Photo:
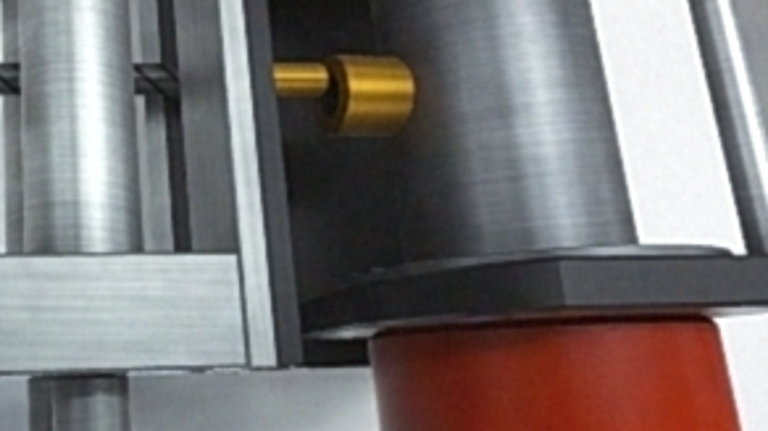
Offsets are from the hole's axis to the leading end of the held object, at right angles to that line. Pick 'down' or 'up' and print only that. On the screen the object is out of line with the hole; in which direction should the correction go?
down
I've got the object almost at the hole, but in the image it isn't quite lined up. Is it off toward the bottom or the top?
top
